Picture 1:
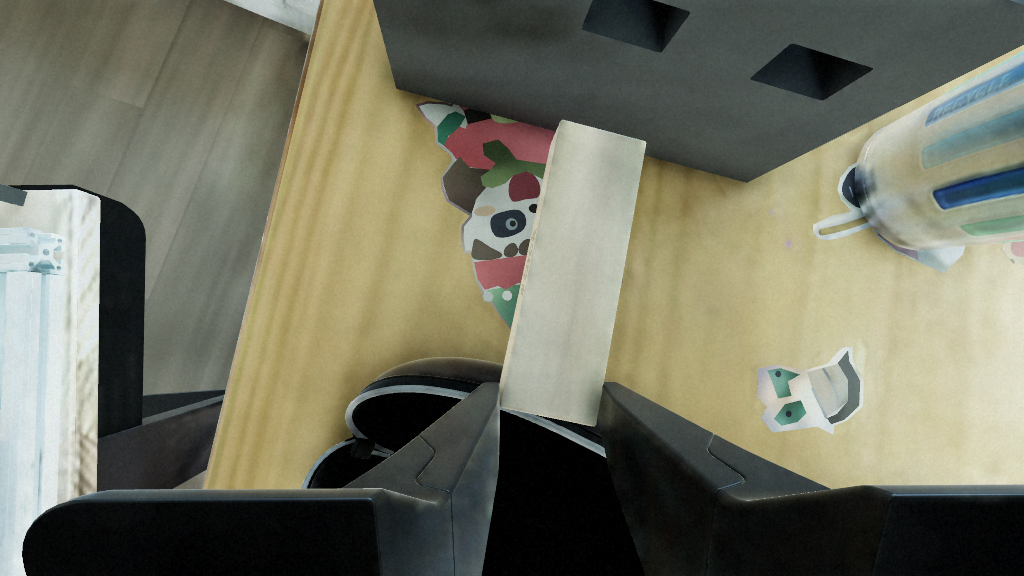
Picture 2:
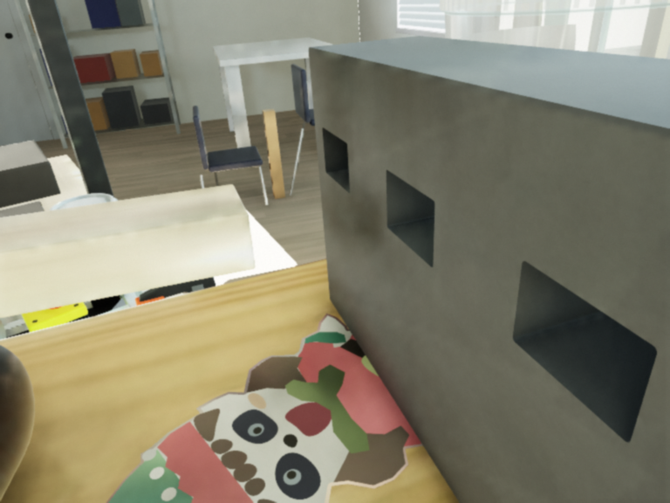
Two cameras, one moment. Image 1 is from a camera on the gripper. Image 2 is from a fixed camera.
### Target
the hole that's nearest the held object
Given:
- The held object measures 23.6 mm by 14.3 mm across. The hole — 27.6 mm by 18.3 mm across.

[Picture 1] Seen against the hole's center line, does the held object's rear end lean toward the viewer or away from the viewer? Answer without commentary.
Toward
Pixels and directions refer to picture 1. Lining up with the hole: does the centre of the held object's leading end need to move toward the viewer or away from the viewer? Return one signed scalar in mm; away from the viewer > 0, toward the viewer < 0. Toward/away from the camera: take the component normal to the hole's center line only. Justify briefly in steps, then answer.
Picture 1: leading end at x=596, y=142, hole at x=632, y=21
Picture 2: leading end at x=244, y=223, hole at x=408, y=216
Let g be the gap along the axis, d the offset away from picture 1's camera, and s the offset to the right in picture 1
s ≈ -3.5 mm
In picture 1 it looks 28.8 mm out along the axis: 0.76 g + 0.65 d + 0.01 s = 28.8
In picture 2 it looks -6.5 mm across the axis (down is positive): 0.98 d + 0.21 s = -6.5
Solving: g = 43.0 mm, d = -5.9 mm
So: +5.9
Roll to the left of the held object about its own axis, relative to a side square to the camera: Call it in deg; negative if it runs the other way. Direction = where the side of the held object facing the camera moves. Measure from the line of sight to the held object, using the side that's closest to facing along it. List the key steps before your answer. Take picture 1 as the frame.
Across its leading end, its midline runs from x=555, y=131 to x=636, y=152
Square to the camera, that would run from x=554, y=136 to x=639, y=148
So it's rolled about 12° to the right
So: -12
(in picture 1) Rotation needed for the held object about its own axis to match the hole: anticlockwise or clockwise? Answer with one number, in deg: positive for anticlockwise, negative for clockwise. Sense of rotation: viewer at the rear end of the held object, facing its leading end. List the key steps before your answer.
Across its leading end, its midline runs from x=555, y=131 to x=636, y=152
Matched to the hole, that would run from x=555, y=131 to x=636, y=153
So it's rolled about 1° anticlockwise
So: -1
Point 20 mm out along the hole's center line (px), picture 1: x=621, y=81
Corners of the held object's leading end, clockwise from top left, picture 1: x=561, y=118, x=647, y=140, x=627, y=163, x=550, y=143
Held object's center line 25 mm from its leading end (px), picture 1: x=579, y=226
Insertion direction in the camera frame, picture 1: [0.21, -0.97, 0.11]
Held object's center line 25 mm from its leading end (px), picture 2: x=138, y=241
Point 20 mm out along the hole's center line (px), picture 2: x=338, y=230
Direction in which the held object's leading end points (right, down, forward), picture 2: [0.94, -0.18, 0.27]
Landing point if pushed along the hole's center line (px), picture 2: x=400, y=193
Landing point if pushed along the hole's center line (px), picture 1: x=623, y=4
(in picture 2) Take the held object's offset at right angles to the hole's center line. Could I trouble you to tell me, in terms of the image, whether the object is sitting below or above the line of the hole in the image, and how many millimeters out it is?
Above, 6.5 mm
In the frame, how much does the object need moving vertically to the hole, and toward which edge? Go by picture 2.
6.5 mm, toward the bottom edge
